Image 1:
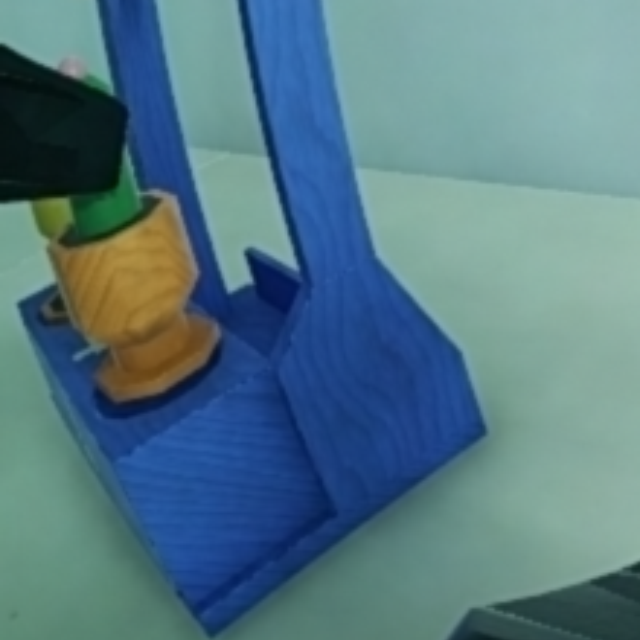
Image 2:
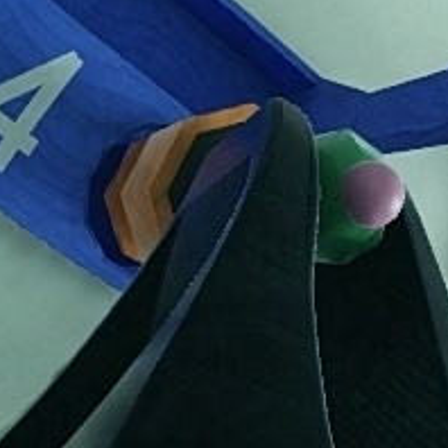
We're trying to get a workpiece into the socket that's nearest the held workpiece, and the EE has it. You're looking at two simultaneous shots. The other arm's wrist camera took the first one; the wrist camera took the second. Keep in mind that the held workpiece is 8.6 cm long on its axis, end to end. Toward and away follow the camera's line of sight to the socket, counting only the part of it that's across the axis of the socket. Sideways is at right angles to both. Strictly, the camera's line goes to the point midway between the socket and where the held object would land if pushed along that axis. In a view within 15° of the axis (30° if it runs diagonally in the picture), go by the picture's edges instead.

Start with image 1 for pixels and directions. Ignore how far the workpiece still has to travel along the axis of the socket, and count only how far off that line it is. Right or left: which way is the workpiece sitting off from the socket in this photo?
right
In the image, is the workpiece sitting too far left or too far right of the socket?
Right
